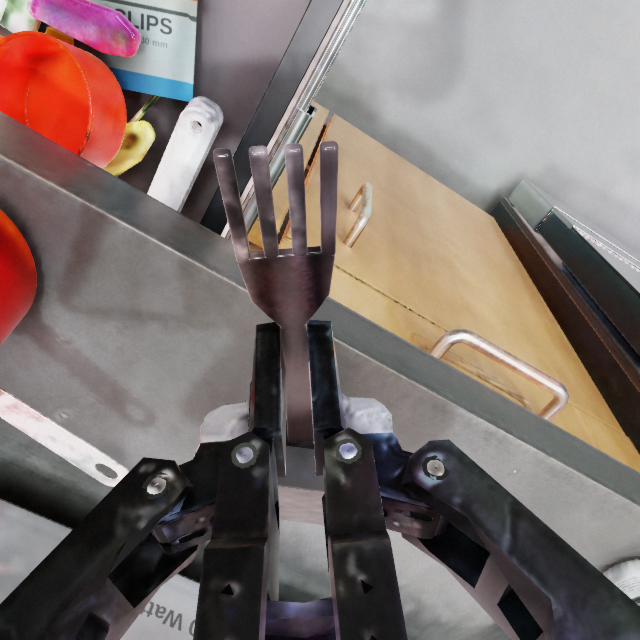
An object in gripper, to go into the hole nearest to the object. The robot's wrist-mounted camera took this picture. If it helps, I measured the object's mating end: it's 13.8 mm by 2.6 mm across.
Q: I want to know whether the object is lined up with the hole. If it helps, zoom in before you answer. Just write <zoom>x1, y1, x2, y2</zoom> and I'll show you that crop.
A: <zoom>250, 370, 360, 480</zoom>
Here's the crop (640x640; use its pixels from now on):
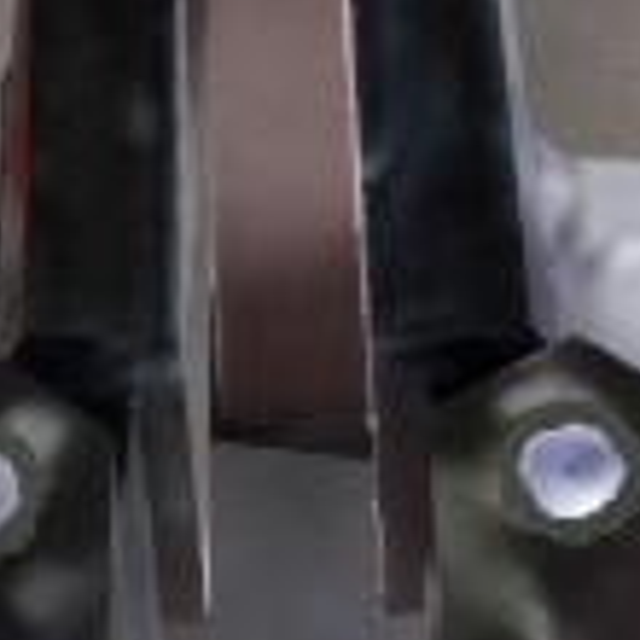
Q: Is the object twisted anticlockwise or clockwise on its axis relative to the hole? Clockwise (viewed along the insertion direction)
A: Anticlockwise
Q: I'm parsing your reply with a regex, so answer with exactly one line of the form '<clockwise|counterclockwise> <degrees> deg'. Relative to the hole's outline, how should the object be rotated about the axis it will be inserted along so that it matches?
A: clockwise 12 deg
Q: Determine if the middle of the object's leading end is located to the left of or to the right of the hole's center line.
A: Right
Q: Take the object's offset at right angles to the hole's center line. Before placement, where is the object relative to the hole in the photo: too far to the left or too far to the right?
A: It's too far to the right.
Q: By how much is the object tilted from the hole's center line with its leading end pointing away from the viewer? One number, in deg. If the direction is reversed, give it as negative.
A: 7
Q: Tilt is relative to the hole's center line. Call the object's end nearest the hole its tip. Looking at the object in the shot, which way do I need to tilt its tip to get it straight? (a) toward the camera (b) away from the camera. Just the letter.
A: a
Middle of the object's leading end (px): [315, 404]
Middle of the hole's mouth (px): [288, 425]
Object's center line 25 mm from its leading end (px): [302, 283]
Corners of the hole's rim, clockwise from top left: [192, 388], [392, 414], [385, 463], [184, 436]
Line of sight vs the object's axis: 19°
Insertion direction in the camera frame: [-0.05, 0.61, 0.79]
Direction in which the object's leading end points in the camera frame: [0.01, 0.51, 0.86]
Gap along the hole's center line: 3.7 mm
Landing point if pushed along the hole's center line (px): [314, 426]
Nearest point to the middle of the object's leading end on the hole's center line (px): [289, 403]
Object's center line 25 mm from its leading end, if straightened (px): [324, 242]
